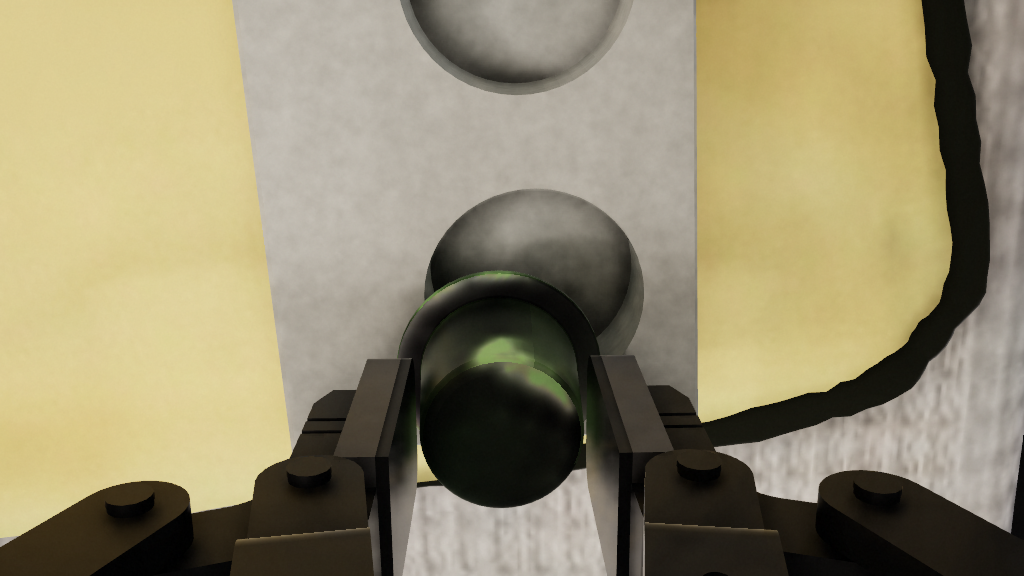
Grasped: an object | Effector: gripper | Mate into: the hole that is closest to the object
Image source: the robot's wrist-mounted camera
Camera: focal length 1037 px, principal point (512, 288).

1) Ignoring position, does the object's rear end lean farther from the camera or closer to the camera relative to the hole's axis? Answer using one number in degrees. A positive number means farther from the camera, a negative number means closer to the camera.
-1.3
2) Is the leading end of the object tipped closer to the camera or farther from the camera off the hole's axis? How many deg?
farther, 1.3 deg
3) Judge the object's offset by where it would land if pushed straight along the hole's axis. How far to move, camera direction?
11.9 mm toward the camera.
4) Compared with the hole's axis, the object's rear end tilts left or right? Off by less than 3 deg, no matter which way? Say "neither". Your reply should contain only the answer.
neither
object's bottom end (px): (498, 367)
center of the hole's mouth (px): (534, 296)
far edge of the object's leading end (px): (504, 460)
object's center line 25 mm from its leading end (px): (501, 427)
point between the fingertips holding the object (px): (502, 433)
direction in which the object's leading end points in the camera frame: [-0.03, -0.27, 0.96]
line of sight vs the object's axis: 20.4 deg
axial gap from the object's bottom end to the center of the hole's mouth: 1.1 mm
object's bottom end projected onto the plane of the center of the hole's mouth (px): (498, 365)
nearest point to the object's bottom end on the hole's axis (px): (534, 298)
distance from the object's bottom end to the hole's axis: 13.6 mm
